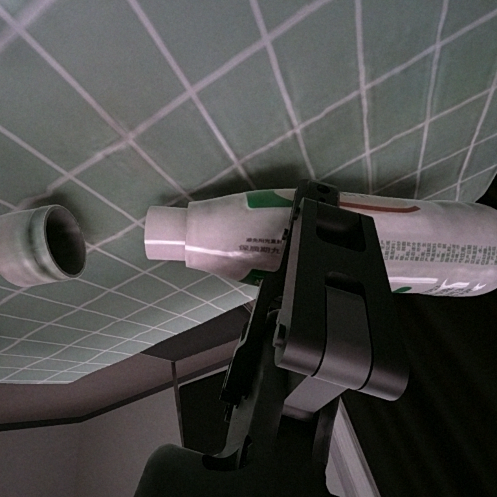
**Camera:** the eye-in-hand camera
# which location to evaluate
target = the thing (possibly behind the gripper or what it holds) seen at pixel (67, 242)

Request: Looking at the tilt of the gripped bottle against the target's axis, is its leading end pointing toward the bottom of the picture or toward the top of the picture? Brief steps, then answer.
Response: Leading end at (150, 232)
50 mm back along its center line: (239, 237)
If it were straight, that would be at (237, 217)
The difference has a component of 20.1 px toward the bottom of the picture
At about 1.69 px/mm, that's 20.1 / 1.69 = 11.9 mm
Its rear end leans asin(11.9 / 50) = 14° that way, so its leading end points toward the top of the picture
Answer: Up
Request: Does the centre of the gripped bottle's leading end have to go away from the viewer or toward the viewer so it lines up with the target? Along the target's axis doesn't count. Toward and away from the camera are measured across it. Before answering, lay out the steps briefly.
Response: Leading end at (150, 232), target at (67, 242)
Gap along the axis ≈ 38.2 mm
Pushed straight in, it lands at (78, 245)
Its miss has a component of 9.0 px away from the viewer
Scale that way ≈ 0.96 px/mm
Offset = 9.0 / 0.96 = 9.4 mm
Answer: Toward
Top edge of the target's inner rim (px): (58, 208)
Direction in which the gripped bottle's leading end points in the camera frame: [-0.99, -0.05, -0.16]
